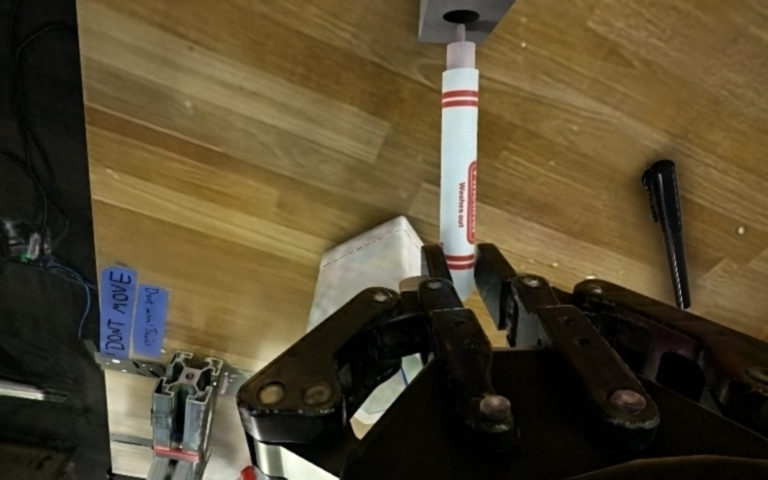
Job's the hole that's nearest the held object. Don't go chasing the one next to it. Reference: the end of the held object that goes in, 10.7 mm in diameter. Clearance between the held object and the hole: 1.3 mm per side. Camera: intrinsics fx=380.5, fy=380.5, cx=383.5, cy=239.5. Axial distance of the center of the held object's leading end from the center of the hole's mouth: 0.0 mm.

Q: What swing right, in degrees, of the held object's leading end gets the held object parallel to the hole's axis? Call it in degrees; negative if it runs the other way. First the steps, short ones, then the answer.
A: Leading end at (461, 23)
50 mm back along its center line: (458, 156)
If it were straight, that would be at (451, 156)
The difference has a component of 7.7 px right
At about 2.45 px/mm, that's 7.7 / 2.45 = 3.1 mm
Its rear end leans asin(3.1 / 50) = 4° that way, so its leading end points left
Answer: 4

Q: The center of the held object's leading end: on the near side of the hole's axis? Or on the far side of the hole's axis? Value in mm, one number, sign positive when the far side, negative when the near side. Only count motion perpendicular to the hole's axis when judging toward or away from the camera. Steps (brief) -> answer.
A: Leading end at (461, 23), hole at (461, 16)
Gap along the axis ≈ 0.0 mm
Pushed straight in, it lands at (461, 23)
Its miss has a component of 7.1 px to the far side
Scale that way ≈ 0.97 px/mm
Offset = 7.1 / 0.97 = 7.3 mm
Answer: 7.3

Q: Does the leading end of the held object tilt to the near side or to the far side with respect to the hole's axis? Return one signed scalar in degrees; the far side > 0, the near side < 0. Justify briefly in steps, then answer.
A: If it were straight, the held object would be seen about 72° from end-on
It's seen about 73° from end-on
Its rear end leans 73 - 72 = 1° to the far side, so its leading end points to the near side
Answer: -1
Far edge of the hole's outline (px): (460, 23)
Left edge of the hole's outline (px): (442, 17)
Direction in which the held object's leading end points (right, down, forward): [-0.02, -0.98, -0.20]
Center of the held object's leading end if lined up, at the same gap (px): (461, 16)
